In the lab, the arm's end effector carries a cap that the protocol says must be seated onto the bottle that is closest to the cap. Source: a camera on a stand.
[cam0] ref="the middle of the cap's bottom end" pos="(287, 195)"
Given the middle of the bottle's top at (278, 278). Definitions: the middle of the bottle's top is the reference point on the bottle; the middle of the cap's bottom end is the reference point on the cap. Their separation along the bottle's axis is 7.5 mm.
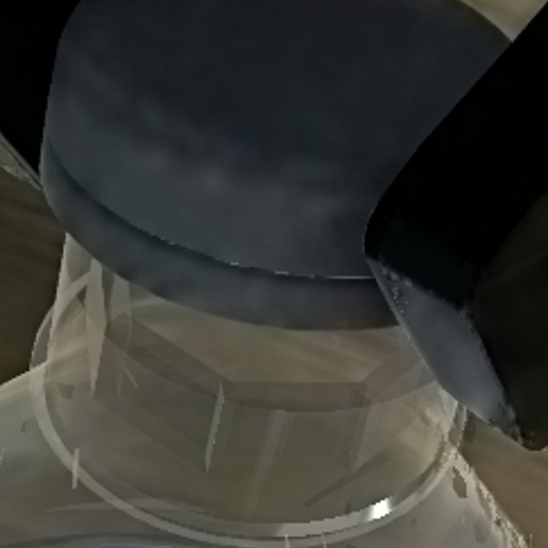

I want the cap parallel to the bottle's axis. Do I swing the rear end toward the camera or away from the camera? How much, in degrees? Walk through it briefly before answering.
If it were straight, the cap would be seen about 51° from end-on
It's seen about 58° from end-on
Its rear end leans 58 - 51 = 7° away from the camera, so its bottom points toward the camera
Final answer: Toward, 7°
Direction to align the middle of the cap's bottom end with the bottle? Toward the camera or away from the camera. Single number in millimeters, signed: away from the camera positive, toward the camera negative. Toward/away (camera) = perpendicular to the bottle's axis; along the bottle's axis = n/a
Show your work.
Bottom at (287, 195), bottle at (278, 278)
Gap along the axis ≈ 7.5 mm
Pushed straight on, it lands at (264, 292)
Its miss has a component of 16.5 px toward the camera
Scale that way ≈ 11.49 px/mm
Offset = 16.5 / 11.49 = 1.4 mm
Final answer: 1.4
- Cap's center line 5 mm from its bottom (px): (301, 119)
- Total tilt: 7°
